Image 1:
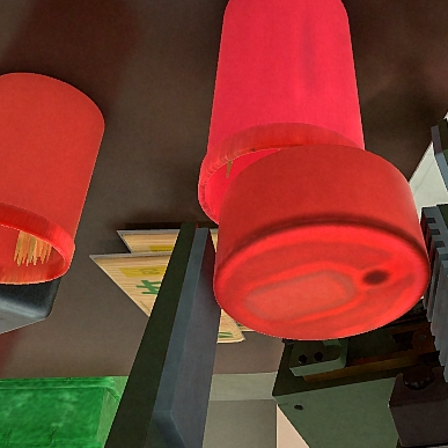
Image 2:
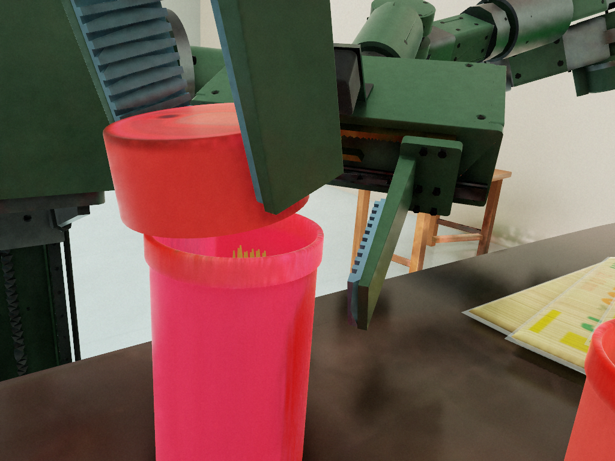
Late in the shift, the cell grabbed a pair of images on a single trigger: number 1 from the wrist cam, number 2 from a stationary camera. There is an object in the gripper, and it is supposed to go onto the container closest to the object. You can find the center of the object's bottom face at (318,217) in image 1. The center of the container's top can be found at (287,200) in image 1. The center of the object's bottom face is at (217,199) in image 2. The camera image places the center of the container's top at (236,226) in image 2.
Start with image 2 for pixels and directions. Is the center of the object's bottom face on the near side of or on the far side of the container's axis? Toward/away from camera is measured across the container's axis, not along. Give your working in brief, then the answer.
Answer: Image 2: leading end at (217,199), container at (236,226)
Image 1: leading end at (318,217), container at (287,200)
Let g be the gap along the axis, d the offset away from image 2's camera, and s the offset to the right in image 2
s ≈ -5.2 mm
In image 2 it looks 7.5 mm out along the axis: 0.95 g + 0.31 d + 0.01 s = 7.5
In image 1 it looks 8.1 mm across the axis (right is positive): 0.83 d - 0.55 s = 8.1
Solving: g = 5.9 mm, d = 6.3 mm
Answer: far side
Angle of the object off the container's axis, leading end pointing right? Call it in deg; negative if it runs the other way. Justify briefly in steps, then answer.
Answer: Leading end at (217,199)
20 mm back along its center line: (207,127)
If it were straight, that would be at (218,126)
The difference has a component of 10.7 px left
At about 3.89 px/mm, that's 10.7 / 3.89 = 2.8 mm
Its back end leans asin(2.8 / 20) = 8° that way, so its leading end points right
Answer: 8
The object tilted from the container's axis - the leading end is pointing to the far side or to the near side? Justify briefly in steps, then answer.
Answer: If it were straight, the object would be seen about 75° from end-on
It's seen about 71° from end-on
Its back end leans 75 - 71 = 4° to the near side, so its leading end points to the far side
Answer: far side
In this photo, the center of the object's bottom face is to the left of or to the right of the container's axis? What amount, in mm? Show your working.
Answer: Leading end at (217,199), container at (236,226)
Gap along the axis ≈ 5.9 mm
Pushed straight on, it lands at (217,219)
Its miss has a component of 19.1 px left
Scale that way ≈ 3.67 px/mm
Offset = 19.1 / 3.67 = 5.2 mm
Answer: left, 5.2 mm
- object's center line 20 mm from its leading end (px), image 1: (323,281)
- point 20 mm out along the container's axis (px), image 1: (287,267)
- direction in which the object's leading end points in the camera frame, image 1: [-0.08, -0.70, 0.70]
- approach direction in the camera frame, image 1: [-0.06, -0.81, 0.58]
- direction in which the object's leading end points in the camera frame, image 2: [0.05, 0.91, 0.41]
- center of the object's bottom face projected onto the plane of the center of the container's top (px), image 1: (317,198)
